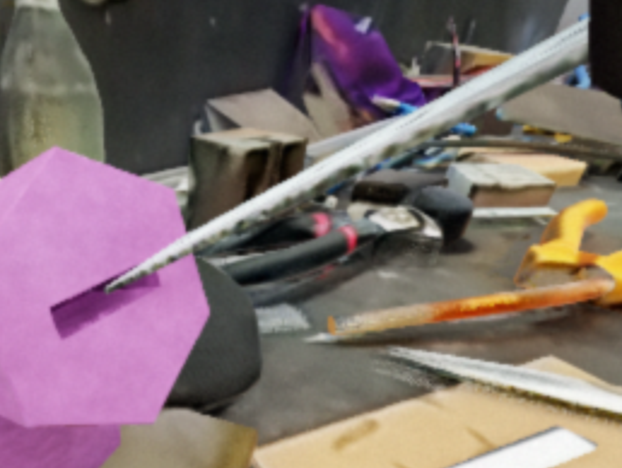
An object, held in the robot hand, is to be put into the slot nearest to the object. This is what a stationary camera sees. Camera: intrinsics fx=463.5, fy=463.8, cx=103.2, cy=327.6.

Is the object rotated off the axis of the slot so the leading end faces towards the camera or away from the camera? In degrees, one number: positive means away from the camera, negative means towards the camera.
3

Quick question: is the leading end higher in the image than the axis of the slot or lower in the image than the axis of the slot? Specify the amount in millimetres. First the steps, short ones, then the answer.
Leading end at [146, 264], slot at [109, 296]
Gap along the axis ≈ 10.9 mm
Pushed straight in, it lands at [106, 269]
Its miss has a component of 26.9 px up in the image
Scale that way ≈ 5.58 px/mm
Offset = 26.9 / 5.58 = 4.8 mm
Answer: 4.8 mm higher

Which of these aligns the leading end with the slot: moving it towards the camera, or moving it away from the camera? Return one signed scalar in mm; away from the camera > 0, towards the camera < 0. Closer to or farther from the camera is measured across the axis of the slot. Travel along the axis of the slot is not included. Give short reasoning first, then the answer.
Leading end at [146, 264], slot at [109, 296]
Gap along the axis ≈ 10.9 mm
Pushed straight in, it lands at [106, 269]
Its miss has a component of 0.7 px towards the camera
Scale that way ≈ 4.51 px/mm
Offset = 0.7 / 4.51 = 0.2 mm
Answer: 0.2

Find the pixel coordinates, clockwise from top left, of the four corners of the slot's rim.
[48, 308], [152, 257], [161, 286], [61, 341]

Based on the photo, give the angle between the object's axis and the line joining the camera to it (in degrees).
40

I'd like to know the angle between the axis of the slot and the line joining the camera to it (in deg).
36
